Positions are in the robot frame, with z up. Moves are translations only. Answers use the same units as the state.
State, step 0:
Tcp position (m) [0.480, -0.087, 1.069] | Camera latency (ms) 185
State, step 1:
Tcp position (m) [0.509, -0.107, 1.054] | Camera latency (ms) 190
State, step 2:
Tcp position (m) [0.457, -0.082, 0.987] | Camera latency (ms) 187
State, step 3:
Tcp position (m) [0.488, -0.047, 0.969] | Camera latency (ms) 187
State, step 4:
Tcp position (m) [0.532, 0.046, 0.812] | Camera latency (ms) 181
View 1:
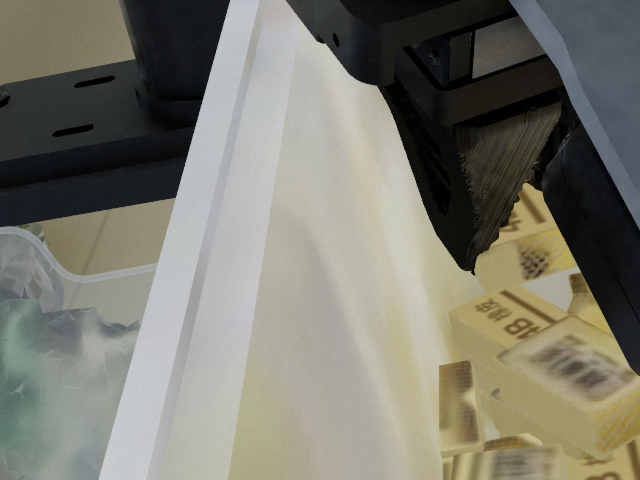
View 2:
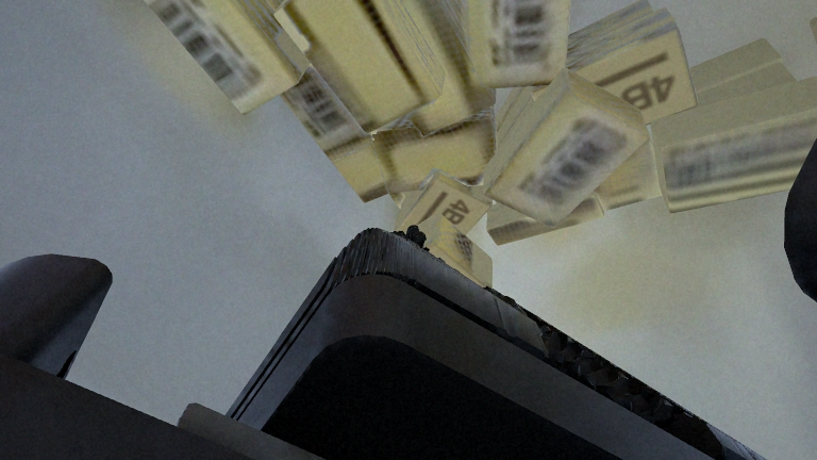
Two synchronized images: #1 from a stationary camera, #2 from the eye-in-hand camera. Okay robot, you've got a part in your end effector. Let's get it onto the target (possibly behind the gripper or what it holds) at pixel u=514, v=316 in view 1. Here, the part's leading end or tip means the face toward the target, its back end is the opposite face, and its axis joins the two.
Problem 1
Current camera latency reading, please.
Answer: 181 ms
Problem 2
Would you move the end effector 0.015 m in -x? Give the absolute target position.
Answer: [0.517, 0.046, 0.812]
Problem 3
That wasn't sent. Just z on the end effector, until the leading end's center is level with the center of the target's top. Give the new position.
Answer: [0.532, 0.046, 0.796]
